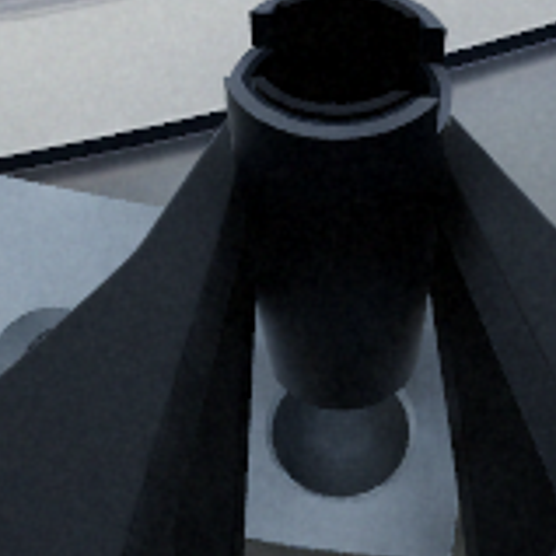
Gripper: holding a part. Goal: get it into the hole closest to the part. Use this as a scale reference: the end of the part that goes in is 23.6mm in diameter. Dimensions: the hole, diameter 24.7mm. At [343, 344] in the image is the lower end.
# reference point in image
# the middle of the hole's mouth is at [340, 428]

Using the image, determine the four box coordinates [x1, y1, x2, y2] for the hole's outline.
[264, 358, 416, 499]

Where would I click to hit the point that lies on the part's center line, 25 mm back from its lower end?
[341, 255]

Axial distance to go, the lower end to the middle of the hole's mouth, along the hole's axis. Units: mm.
Can't tell exactly from nearly end-on: roughly 8 to 23 mm. A side view would help.

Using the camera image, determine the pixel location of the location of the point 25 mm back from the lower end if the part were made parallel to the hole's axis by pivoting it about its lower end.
[343, 316]

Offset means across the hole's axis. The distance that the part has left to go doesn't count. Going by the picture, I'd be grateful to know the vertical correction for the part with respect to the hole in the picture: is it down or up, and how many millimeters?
Down, 12.7 mm

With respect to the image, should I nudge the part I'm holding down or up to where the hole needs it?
down

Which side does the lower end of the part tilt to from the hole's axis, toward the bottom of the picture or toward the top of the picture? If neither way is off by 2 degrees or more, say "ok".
down
